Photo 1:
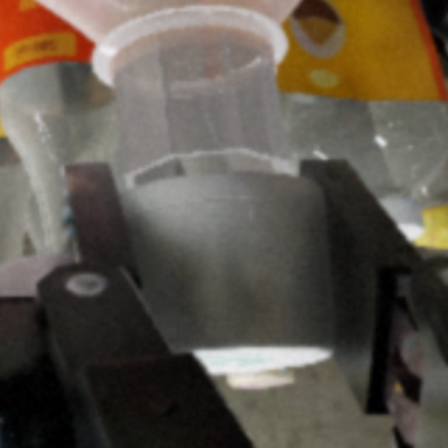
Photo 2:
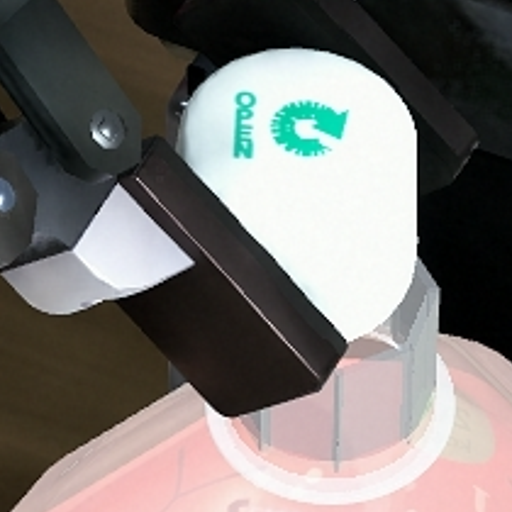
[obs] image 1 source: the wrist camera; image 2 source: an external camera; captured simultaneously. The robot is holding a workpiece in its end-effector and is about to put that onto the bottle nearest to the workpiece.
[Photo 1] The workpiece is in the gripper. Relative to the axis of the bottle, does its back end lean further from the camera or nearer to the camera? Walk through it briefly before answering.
If it were straight, the workpiece would be seen about 72° from end-on
It's seen about 75° from end-on
Its back end leans 75 - 72 = 3° further from the camera, so its leading end points nearer to the camera
=> Further

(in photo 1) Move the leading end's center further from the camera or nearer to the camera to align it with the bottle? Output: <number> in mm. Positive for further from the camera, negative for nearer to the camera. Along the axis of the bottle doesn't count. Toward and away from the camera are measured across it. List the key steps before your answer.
Photo 1: leading end at (212, 201), bottle at (205, 179)
Photo 2: leading end at (287, 251), bottle at (332, 294)
Let g be the gap along the axis, d the offset away from photo 1's camera, and s the offset to the right in photo 1
s ≈ 0.6 mm
In photo 1 it looks 3.3 mm out along the axis: 0.95 g + 0.32 d = 3.3
In photo 2 it looks -5.9 mm across the axis (right is positive): 0.97 d + 0.25 s = -5.9
Solving: g = 5.6 mm, d = -6.2 mm
=> 6.2

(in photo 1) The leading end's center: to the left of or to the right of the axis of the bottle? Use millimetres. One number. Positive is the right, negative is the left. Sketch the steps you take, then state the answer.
Leading end at (212, 201), bottle at (205, 179)
Gap along the axis ≈ 5.7 mm
Pushed straight on, it lands at (207, 166)
Its miss has a component of 4.0 px to the right
Scale that way ≈ 6.51 px/mm
Offset = 4.0 / 6.51 = 0.6 mm
=> 0.6

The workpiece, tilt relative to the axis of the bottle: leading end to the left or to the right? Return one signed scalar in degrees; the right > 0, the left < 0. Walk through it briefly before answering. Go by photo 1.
Leading end at (212, 201)
20 mm back along its center line: (227, 337)
If it were straight, that would be at (229, 335)
The difference has a component of 2.2 px to the left
At about 7.11 px/mm, that's 2.2 / 7.11 = 0.3 mm
Its back end leans asin(0.3 / 20) = 1° that way, so its leading end points to the right
=> 1

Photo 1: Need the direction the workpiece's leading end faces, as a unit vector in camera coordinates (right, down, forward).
[-0.03, -0.92, 0.39]

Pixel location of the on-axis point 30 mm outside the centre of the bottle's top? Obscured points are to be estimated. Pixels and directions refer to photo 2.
(337, 139)

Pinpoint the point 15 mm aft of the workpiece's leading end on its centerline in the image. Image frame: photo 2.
(294, 177)

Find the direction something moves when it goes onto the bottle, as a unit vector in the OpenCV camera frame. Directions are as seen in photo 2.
[0.01, 0.62, 0.78]

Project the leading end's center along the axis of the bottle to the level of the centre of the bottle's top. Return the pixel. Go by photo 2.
(287, 279)
